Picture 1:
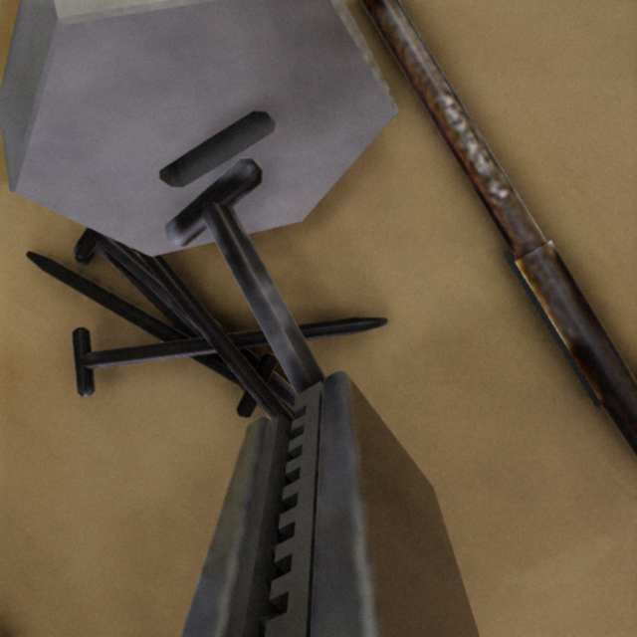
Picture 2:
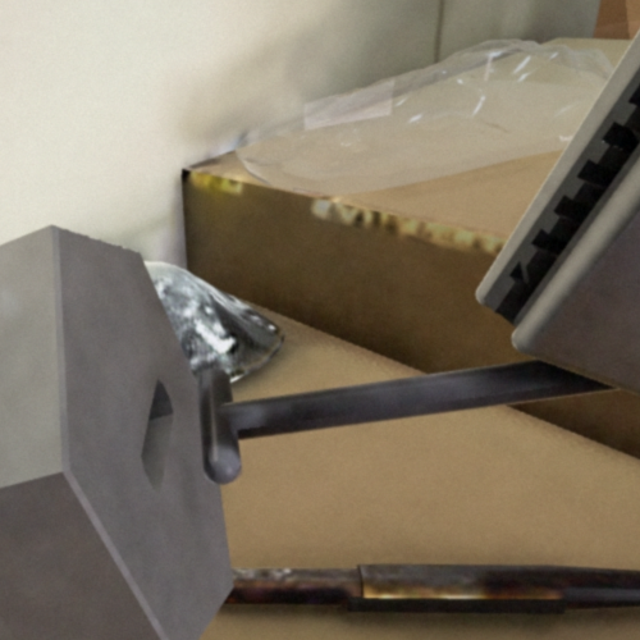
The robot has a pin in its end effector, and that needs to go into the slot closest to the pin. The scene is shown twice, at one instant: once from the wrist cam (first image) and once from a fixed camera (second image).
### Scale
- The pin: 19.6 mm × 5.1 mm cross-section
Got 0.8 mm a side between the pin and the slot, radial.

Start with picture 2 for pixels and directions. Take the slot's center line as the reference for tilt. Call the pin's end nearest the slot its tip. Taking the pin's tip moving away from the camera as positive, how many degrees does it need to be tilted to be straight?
12°

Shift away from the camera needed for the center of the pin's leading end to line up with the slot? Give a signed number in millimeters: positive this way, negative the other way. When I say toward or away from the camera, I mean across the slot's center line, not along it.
3

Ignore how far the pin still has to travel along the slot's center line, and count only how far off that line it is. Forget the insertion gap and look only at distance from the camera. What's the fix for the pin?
Move it away from the camera.

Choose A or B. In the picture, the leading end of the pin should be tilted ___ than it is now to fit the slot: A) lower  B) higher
A

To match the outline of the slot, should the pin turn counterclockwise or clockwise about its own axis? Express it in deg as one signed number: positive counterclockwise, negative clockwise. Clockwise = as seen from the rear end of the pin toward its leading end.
-9

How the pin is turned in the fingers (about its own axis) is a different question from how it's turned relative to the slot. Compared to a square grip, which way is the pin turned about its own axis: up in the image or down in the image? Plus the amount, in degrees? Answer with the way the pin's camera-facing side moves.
Down, 10°
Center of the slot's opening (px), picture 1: (216, 151)
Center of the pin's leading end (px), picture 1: (206, 191)
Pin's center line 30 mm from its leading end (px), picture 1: (295, 356)
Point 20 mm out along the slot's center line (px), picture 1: (248, 254)
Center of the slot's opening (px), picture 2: (158, 433)
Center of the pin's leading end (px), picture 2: (200, 426)
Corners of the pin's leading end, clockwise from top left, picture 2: (194, 367), (198, 390), (206, 492), (202, 468)
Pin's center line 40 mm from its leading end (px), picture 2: (525, 381)
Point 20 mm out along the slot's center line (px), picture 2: (301, 394)
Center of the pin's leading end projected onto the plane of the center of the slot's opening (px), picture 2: (152, 439)
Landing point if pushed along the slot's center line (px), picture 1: (196, 157)
